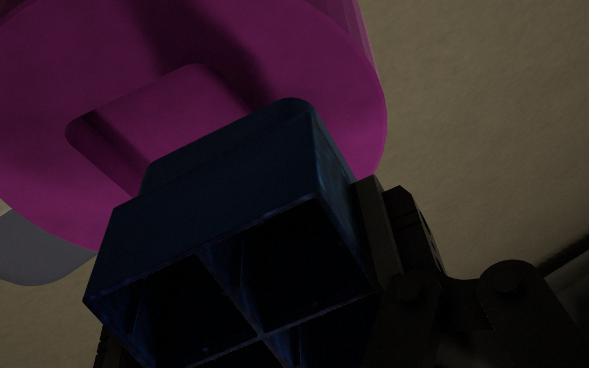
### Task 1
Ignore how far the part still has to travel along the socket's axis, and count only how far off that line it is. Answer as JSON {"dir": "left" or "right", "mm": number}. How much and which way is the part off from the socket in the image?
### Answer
{"dir": "right", "mm": 27}

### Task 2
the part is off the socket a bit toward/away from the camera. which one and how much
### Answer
toward, 7 mm

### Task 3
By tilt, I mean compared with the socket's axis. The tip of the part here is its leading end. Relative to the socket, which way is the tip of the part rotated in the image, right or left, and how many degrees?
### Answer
Right, 3 degrees

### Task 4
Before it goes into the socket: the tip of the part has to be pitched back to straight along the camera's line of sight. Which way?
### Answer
Toward the lens
